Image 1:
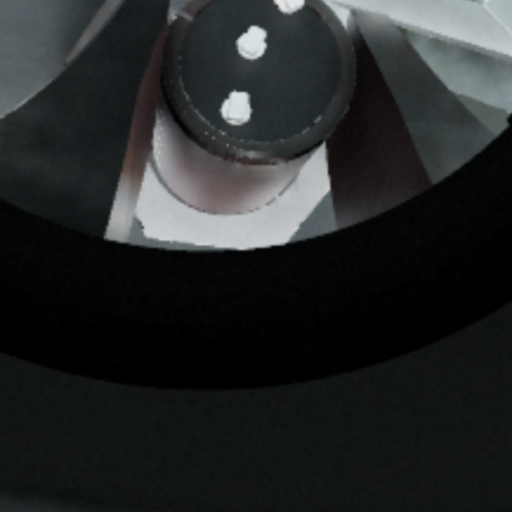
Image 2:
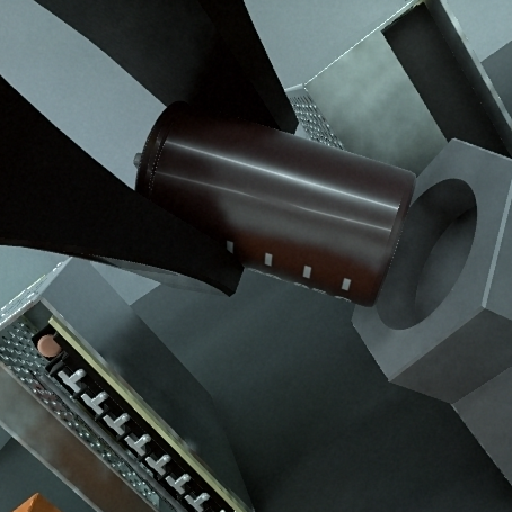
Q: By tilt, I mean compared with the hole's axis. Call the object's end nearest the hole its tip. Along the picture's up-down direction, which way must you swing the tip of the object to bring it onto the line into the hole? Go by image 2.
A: Downward
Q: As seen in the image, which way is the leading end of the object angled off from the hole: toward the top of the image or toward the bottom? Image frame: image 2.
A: top
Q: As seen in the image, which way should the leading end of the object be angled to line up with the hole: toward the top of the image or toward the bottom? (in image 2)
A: bottom
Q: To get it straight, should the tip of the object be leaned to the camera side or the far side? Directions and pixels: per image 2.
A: Lean it 25° to the far side.
